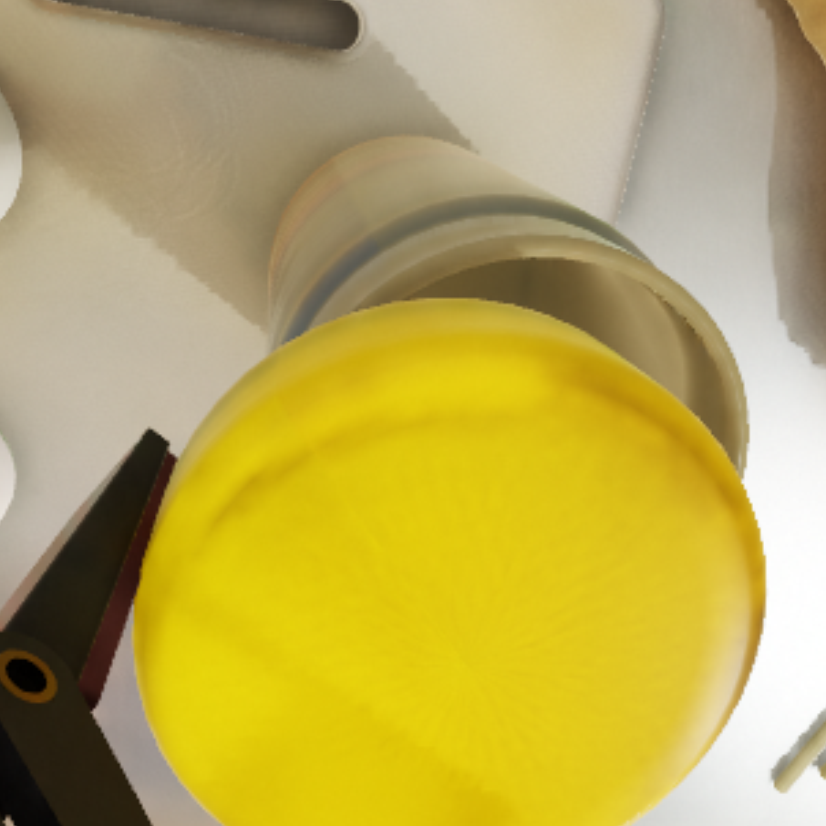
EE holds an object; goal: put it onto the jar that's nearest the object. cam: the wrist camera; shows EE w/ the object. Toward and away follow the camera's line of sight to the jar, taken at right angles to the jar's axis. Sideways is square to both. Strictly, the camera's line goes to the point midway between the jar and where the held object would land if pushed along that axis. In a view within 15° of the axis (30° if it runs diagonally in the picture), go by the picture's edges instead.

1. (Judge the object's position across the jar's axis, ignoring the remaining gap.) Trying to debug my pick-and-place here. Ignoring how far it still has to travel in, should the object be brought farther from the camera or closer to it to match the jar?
Closer
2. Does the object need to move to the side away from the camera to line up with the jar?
No
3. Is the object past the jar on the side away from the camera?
Yes
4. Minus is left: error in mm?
-20 mm
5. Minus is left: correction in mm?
20 mm
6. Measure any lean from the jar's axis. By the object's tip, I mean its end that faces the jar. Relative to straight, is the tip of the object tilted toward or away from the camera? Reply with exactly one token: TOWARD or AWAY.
AWAY
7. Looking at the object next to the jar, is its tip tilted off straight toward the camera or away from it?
Its tip is tilted off away from the camera.
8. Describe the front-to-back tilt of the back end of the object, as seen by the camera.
Leaning toward the camera
